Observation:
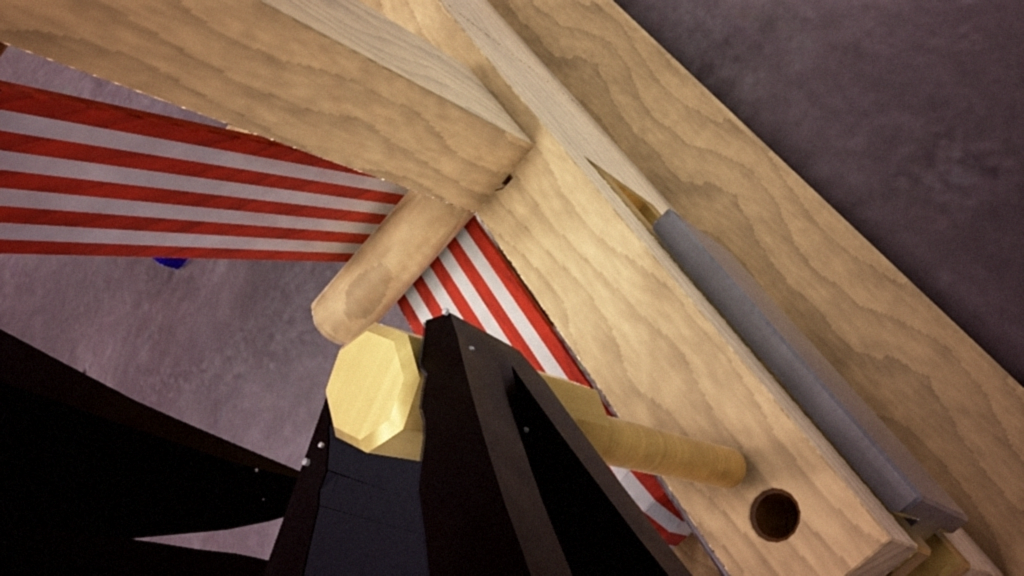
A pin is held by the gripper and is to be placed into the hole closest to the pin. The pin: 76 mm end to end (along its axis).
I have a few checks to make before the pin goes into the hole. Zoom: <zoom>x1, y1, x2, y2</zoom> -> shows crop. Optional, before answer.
<zoom>590, 350, 800, 560</zoom>
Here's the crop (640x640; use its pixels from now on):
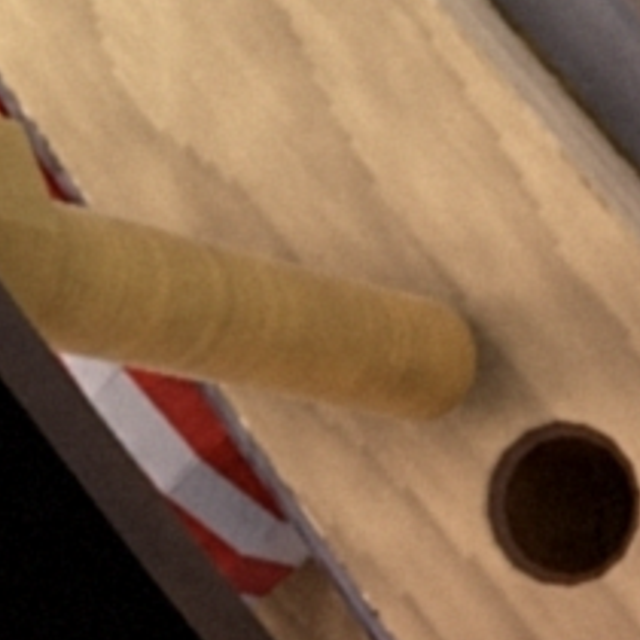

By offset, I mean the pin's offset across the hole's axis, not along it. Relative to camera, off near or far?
Far

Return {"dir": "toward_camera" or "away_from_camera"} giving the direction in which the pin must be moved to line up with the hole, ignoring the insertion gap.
{"dir": "toward_camera"}

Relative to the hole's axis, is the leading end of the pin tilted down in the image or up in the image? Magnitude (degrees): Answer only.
3 degrees up
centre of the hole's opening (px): (561, 502)
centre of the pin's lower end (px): (431, 363)
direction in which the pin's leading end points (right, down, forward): [0.61, 0.24, 0.75]
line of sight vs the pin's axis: 27 degrees
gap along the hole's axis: 2 mm
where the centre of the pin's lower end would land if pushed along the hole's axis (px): (447, 369)
